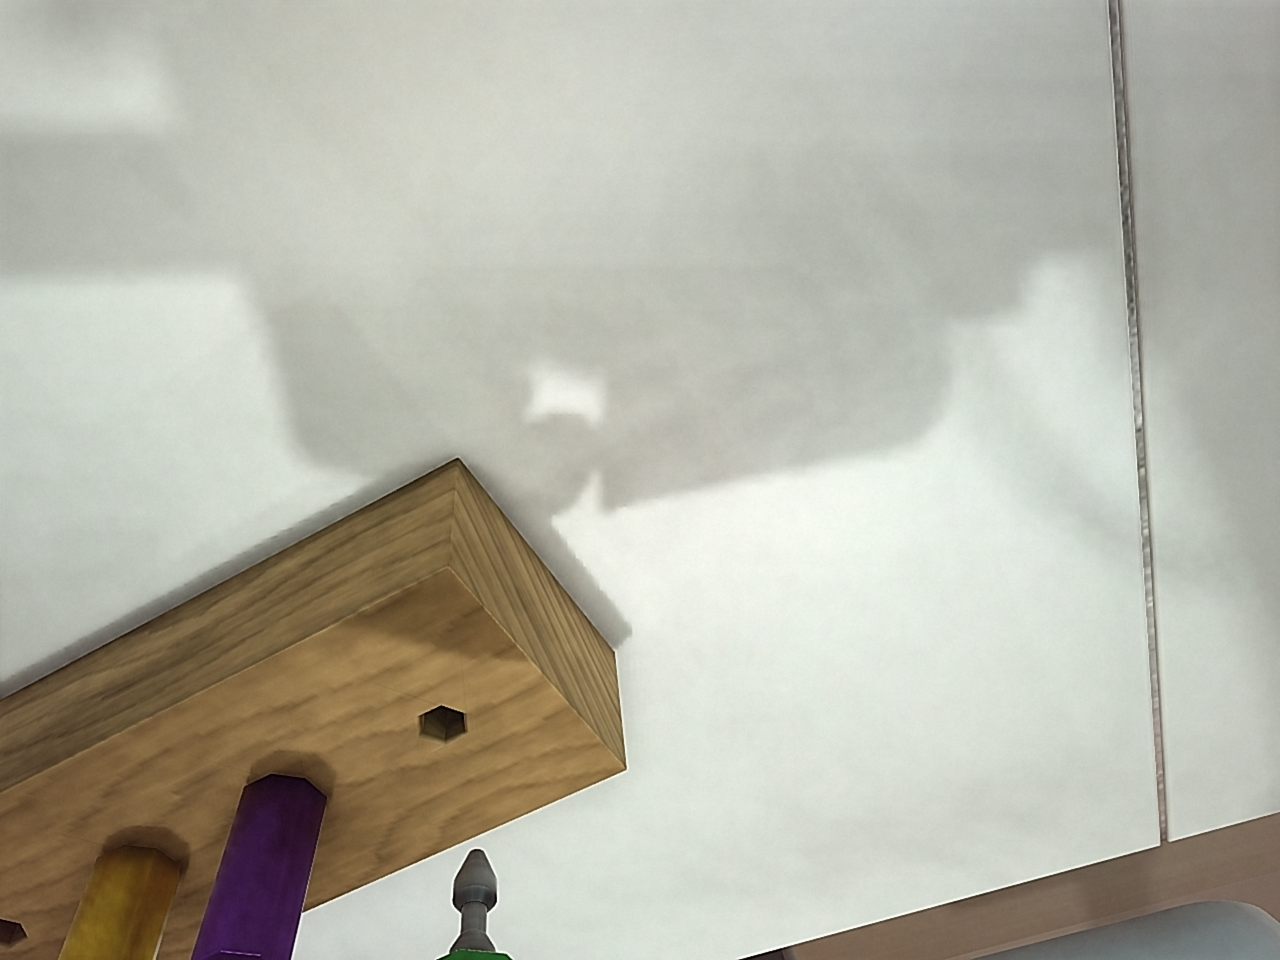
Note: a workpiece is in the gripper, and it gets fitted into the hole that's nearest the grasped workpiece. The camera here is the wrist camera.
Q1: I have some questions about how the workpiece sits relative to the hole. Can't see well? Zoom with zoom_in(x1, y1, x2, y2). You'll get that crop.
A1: zoom_in(240, 480, 720, 960)
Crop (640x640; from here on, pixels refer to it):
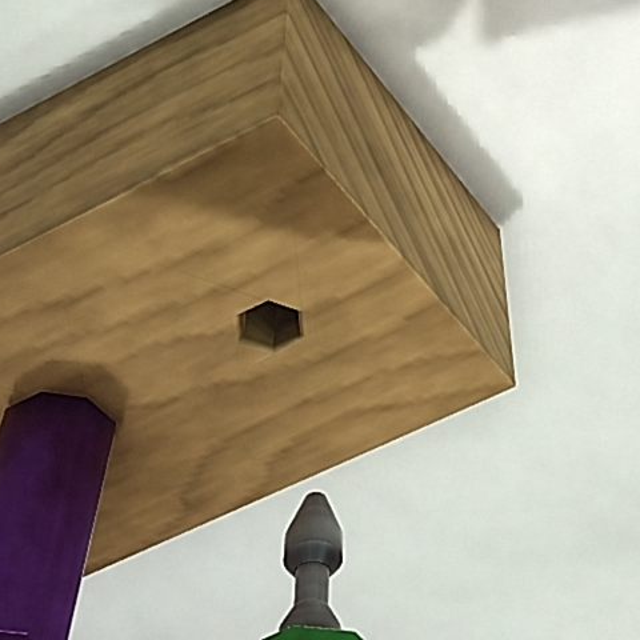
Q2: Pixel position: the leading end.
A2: (315, 496)
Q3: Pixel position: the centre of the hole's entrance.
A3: (270, 327)
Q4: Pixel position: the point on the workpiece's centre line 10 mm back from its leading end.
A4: (311, 602)
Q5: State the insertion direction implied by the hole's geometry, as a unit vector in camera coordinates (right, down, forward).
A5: [-0.09, -0.56, 0.82]
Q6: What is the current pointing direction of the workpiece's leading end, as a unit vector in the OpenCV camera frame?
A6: [-0.10, -0.50, 0.86]
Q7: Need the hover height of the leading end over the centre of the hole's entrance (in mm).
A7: 26
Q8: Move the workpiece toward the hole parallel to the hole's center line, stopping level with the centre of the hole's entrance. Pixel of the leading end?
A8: (325, 266)
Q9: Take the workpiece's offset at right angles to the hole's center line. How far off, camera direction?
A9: 9 mm too close to the camera.
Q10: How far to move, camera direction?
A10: 9 mm away from the camera.
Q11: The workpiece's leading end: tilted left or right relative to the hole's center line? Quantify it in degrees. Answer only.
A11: 0°
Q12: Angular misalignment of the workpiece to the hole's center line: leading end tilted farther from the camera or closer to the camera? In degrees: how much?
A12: 5° farther
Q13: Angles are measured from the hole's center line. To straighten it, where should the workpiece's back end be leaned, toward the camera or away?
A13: It should be leaned away from the camera.
